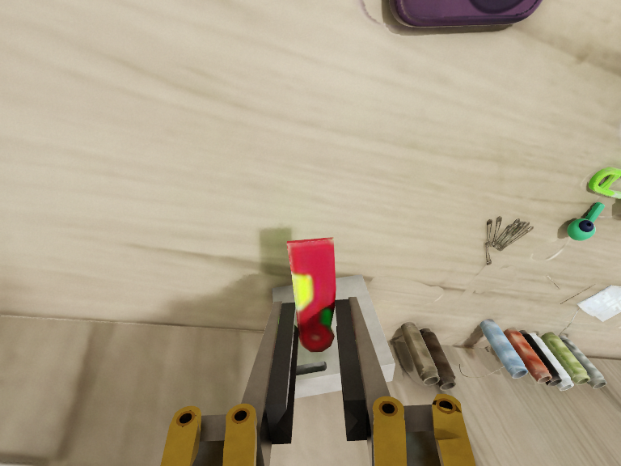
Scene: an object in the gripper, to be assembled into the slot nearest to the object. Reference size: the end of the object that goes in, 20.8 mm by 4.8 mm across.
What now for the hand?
Swing the object's rear end 15 degrees to the near side, pivoting on its leading end. Move the object 6.2 mm left and 3.3 mm to the far side. Then guide it straight in.
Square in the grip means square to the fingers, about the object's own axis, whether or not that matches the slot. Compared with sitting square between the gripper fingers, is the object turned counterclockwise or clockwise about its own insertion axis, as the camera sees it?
Counterclockwise
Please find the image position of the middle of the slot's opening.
[309, 368]
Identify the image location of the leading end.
[317, 350]
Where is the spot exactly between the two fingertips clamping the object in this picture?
[316, 318]
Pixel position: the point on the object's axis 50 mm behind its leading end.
[312, 277]
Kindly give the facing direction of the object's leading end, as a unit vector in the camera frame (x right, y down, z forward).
[0.07, 0.91, 0.41]
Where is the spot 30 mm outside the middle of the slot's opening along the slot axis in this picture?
[306, 341]
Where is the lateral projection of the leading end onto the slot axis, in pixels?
[306, 346]
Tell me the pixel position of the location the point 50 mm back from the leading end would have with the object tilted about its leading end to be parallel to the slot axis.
[313, 293]
